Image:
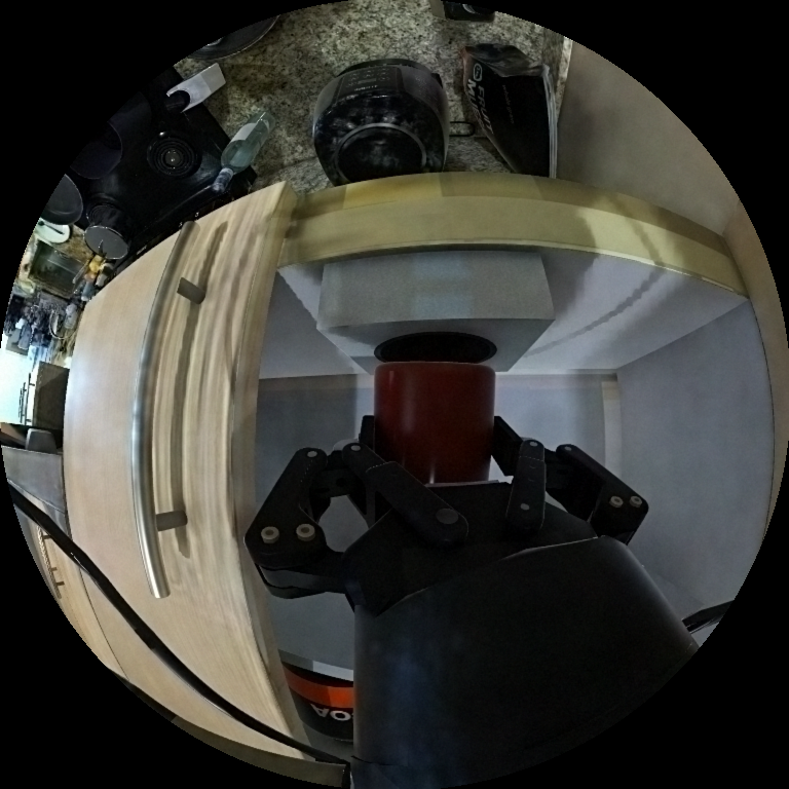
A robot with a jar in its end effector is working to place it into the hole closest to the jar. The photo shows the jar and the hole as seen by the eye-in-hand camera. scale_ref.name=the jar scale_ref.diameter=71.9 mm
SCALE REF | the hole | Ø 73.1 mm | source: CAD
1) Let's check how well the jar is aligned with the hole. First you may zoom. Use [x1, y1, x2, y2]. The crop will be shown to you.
[300, 280, 570, 550]
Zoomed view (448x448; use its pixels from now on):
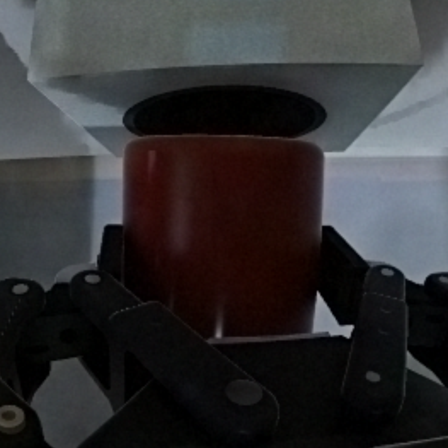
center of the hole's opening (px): (224, 123)
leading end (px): (224, 140)
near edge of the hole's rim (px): (223, 89)
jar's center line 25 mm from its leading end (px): (222, 210)
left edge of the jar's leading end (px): (129, 138)
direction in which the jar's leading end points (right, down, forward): [0.02, -1.00, -0.06]
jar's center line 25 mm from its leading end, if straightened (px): (225, 210)
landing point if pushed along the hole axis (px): (223, 109)
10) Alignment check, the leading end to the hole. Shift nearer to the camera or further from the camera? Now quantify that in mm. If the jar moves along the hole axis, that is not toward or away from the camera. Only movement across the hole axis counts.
Can't tell exactly from this view: somewhere between 16.0 mm further and 26.0 mm further. I'd look again from closer, or from another side.
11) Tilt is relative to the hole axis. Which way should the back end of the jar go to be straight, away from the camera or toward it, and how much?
Toward the camera, 12 degrees.
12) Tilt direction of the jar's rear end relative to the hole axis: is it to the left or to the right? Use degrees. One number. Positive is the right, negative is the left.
-3
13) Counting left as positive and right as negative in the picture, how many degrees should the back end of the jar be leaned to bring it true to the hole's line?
-3°
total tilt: 13°
